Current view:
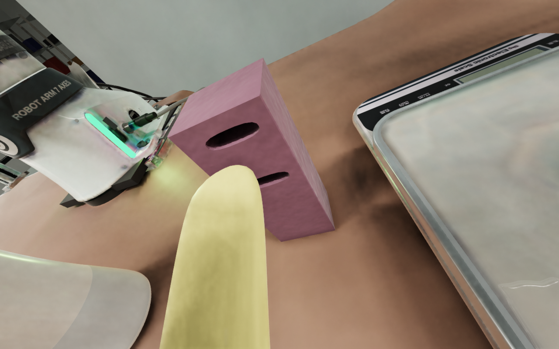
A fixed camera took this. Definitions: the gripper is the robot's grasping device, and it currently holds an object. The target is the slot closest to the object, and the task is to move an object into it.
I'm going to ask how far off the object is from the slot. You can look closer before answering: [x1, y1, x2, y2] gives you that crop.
[30, 29, 350, 349]
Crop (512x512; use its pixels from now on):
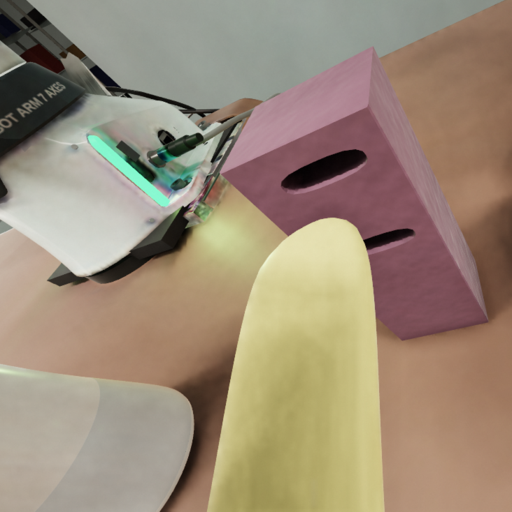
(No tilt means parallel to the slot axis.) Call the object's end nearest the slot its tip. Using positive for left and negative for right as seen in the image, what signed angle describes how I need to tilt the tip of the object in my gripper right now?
-4°
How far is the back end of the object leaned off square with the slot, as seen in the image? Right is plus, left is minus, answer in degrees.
4°
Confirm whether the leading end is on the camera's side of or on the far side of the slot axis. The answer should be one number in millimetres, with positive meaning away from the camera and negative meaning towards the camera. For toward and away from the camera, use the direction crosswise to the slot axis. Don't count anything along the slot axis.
-0.4
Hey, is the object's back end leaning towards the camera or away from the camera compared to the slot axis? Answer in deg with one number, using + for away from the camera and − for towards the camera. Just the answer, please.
-14
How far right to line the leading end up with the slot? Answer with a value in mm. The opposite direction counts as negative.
+0.1
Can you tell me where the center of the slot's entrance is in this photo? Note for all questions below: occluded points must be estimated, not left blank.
(322, 173)
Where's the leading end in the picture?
(310, 229)
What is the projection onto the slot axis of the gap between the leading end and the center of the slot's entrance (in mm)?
18.9 mm
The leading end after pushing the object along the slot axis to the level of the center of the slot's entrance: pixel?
(322, 171)
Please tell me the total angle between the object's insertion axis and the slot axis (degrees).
14°
